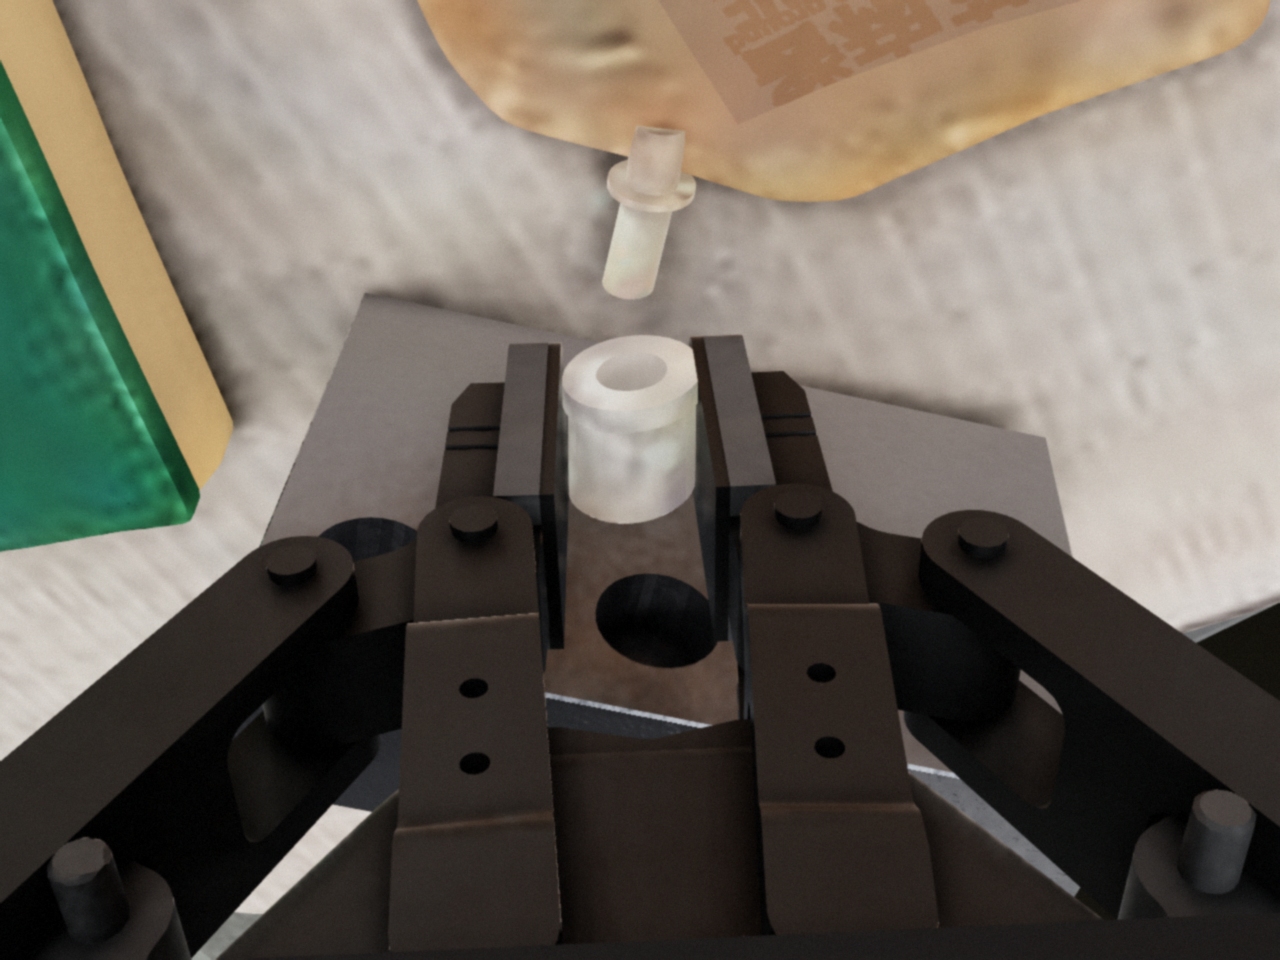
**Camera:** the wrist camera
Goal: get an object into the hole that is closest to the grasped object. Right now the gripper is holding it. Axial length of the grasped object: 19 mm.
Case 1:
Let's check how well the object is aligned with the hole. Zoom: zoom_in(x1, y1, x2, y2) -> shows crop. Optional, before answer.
zoom_in(300, 260, 860, 820)
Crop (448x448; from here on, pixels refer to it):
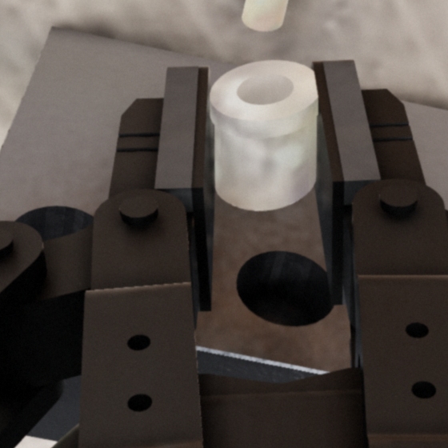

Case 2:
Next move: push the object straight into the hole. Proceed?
No. Tilt the object's back end 12° right and 4° towards the camera, pivoting on its leading end. Move the object 8 mm right and 5 mm away from the camera. Then push it straight in.

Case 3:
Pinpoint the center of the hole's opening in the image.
(285, 287)

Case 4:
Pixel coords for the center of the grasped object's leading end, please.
(263, 187)

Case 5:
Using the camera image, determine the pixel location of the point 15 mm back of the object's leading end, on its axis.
(264, 107)

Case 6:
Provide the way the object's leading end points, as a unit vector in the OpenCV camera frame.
[-0.01, 0.83, 0.55]

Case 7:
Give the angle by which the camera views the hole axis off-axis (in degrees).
46°

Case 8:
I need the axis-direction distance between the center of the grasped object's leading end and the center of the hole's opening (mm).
25 mm

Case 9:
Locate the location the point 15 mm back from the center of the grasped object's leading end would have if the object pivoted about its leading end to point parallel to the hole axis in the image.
(282, 114)

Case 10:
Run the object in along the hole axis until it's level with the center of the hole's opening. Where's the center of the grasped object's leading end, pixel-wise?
(236, 292)

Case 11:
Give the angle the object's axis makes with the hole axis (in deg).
13°
